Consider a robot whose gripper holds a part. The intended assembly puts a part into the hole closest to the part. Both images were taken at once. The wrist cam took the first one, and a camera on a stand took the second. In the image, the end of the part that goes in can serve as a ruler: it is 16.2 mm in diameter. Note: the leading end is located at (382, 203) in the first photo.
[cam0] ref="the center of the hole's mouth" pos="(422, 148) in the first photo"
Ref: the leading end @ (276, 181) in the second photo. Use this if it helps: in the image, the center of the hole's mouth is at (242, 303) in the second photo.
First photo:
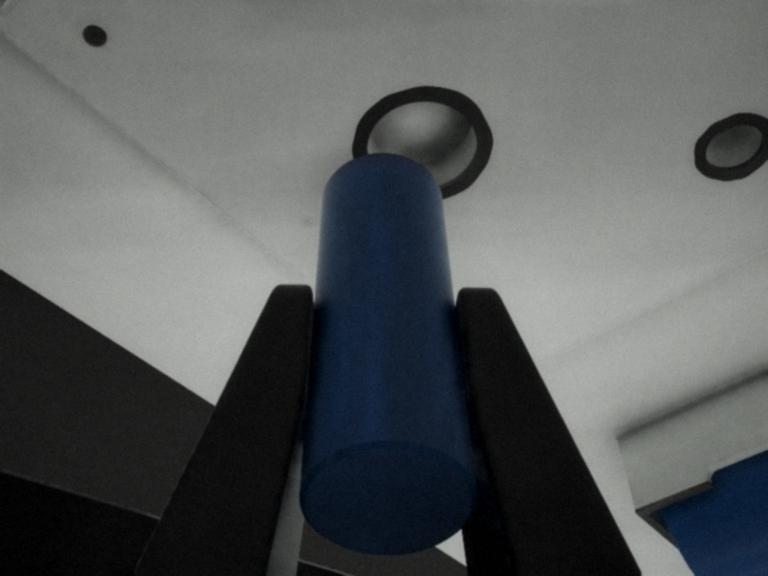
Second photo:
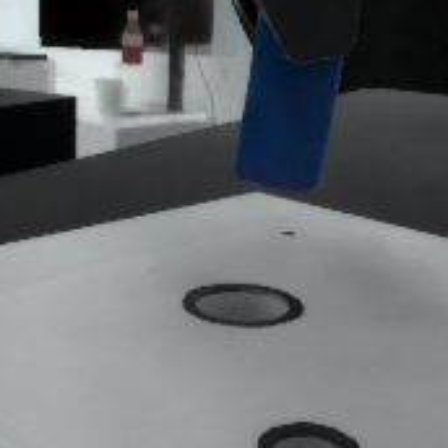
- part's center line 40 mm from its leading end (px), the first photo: (385, 422)
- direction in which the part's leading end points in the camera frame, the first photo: [-0.01, -0.62, 0.79]
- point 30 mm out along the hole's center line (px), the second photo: (253, 139)
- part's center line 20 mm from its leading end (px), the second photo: (295, 72)
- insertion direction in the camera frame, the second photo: [-0.07, 0.96, 0.26]
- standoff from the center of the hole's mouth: 21.3 mm
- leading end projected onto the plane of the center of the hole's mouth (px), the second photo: (268, 290)
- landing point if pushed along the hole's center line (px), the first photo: (379, 115)
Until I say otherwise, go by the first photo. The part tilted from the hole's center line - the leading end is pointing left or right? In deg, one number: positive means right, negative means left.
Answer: 0
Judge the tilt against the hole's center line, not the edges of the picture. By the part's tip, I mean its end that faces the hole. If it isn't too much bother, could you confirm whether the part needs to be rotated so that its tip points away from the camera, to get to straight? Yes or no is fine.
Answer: No
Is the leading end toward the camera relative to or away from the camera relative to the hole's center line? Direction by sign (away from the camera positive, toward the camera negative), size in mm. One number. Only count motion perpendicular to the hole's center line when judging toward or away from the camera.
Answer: -6.7
